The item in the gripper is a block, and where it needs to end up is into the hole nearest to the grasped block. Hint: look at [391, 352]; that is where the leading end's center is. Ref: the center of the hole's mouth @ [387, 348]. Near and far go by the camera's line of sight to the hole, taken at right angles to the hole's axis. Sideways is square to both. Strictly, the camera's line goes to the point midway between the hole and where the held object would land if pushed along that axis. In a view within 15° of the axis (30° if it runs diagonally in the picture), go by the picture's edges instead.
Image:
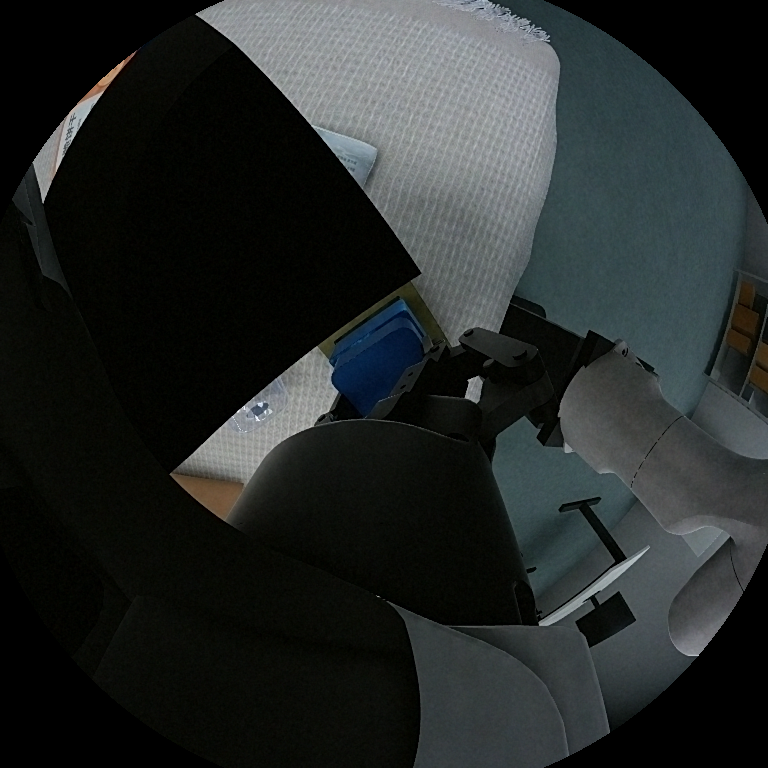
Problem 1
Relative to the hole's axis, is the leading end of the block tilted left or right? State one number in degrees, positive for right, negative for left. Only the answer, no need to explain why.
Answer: 8

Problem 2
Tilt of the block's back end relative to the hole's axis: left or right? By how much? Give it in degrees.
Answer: 8° left

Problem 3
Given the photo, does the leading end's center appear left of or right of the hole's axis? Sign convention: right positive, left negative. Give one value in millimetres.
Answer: 1.0

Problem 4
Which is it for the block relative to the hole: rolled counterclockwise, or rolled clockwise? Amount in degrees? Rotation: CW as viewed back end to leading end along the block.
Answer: 1° counterclockwise

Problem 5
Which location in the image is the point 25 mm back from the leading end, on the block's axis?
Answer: [391, 365]

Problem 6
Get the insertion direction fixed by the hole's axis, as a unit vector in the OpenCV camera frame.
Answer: [-0.15, -0.46, 0.88]

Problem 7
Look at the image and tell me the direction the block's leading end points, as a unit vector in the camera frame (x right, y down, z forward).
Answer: [0.00, -0.47, 0.88]

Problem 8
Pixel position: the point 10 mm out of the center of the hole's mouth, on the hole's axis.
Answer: [389, 352]

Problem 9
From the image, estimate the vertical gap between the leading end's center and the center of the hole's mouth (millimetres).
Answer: 11.0

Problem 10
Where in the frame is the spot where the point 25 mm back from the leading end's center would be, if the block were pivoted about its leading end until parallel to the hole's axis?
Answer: [396, 364]

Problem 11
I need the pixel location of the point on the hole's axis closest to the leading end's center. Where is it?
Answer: [389, 353]

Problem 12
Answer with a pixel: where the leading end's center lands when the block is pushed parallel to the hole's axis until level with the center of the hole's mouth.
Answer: [388, 348]
